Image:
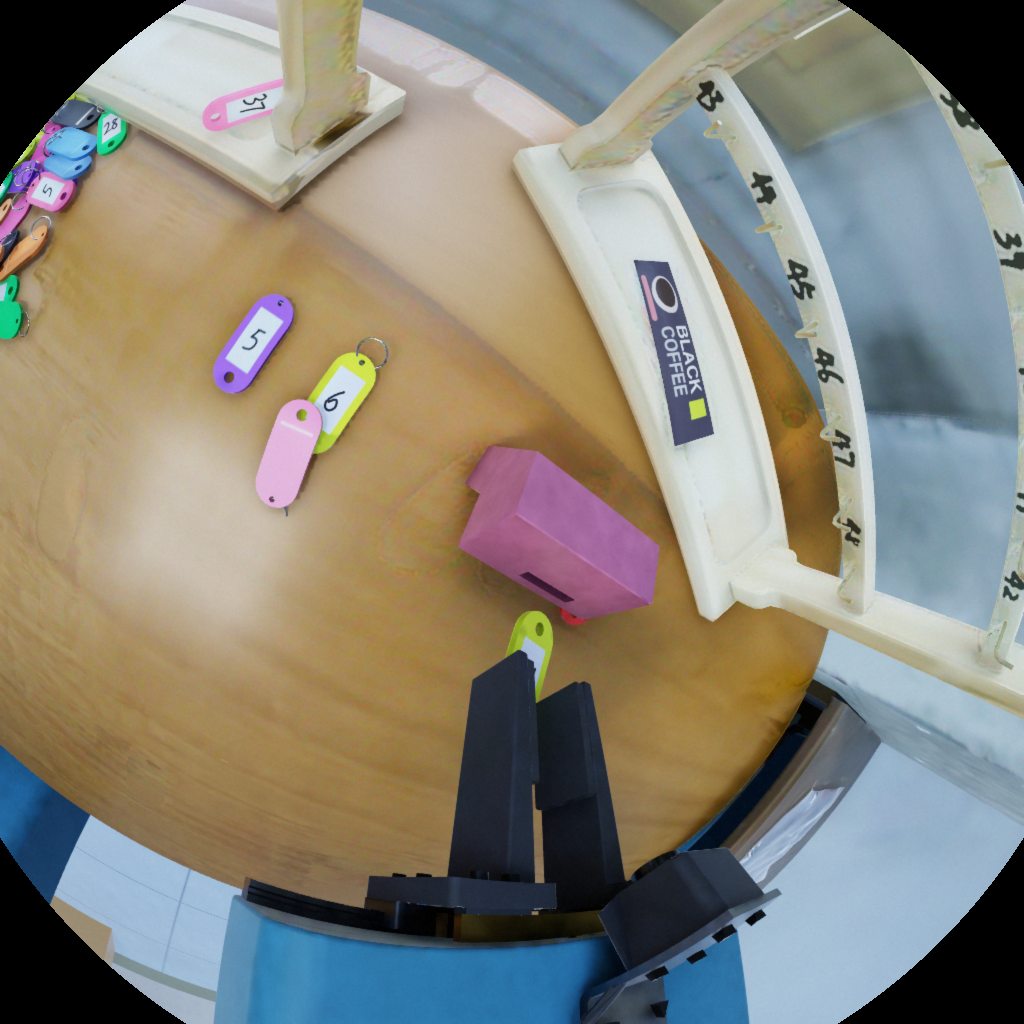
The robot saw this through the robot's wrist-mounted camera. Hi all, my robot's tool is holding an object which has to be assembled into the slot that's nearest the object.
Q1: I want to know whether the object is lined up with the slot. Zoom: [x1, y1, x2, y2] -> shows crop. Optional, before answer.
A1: [490, 560, 610, 680]
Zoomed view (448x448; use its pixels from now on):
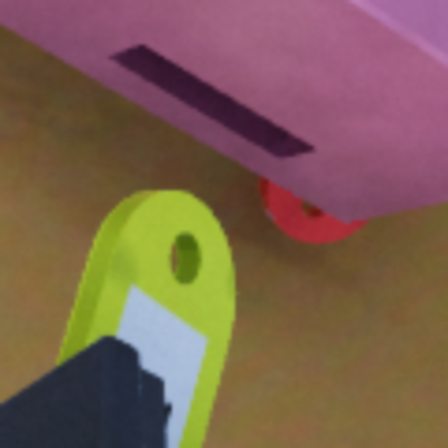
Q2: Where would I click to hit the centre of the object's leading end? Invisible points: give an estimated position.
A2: [189, 201]
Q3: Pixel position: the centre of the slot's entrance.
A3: [214, 104]
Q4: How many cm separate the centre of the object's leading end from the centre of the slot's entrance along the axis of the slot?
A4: 0.99 cm
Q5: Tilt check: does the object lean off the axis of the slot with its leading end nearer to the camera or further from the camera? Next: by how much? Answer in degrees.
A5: further, 1°
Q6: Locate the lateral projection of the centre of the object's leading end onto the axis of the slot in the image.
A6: [190, 191]
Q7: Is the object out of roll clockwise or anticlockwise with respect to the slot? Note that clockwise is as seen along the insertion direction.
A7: clockwise
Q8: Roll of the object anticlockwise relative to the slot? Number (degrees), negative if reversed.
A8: -17
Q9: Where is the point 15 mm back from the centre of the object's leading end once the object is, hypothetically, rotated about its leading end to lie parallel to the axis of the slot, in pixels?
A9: [150, 337]
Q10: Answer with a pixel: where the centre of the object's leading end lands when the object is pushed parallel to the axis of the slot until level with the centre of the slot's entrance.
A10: [213, 116]
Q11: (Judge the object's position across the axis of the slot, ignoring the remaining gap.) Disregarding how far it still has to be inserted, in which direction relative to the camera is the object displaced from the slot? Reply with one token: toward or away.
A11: away
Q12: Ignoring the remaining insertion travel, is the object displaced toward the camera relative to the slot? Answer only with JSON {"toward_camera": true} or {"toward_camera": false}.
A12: {"toward_camera": false}
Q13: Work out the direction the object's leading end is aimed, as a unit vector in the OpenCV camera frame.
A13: [0.27, -0.78, 0.57]
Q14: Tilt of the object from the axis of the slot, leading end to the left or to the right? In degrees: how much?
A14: left, 1°
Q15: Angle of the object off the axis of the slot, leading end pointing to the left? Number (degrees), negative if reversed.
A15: 1
